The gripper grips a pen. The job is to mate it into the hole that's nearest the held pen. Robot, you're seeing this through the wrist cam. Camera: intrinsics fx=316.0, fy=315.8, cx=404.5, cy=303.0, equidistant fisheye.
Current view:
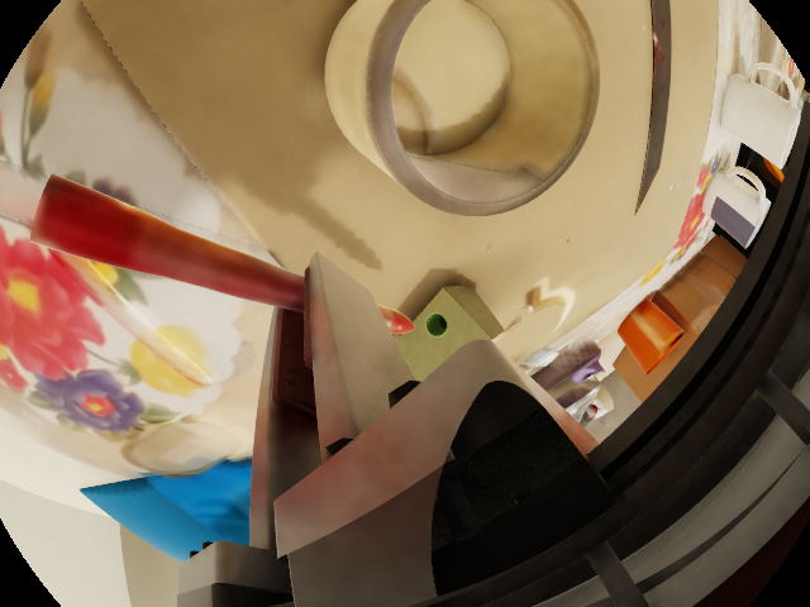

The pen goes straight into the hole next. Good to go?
No. Swing the pen's tail end 13° down in the image and 9° away from the camera, pivoting on its leading end. Move the pen 3 mm down in the image and 2 mm away from the camera. Then push it straight in.
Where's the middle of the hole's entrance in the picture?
(436, 325)
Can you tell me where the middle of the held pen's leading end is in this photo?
(411, 327)
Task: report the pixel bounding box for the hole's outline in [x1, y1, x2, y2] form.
[426, 313, 446, 336]
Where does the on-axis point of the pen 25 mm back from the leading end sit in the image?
(387, 320)
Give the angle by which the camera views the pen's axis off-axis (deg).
25°
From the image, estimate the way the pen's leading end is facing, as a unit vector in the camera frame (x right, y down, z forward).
[0.43, 0.19, 0.89]
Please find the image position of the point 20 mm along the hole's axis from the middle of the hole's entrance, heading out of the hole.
(421, 330)
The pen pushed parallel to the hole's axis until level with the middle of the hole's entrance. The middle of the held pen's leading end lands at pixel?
(437, 319)
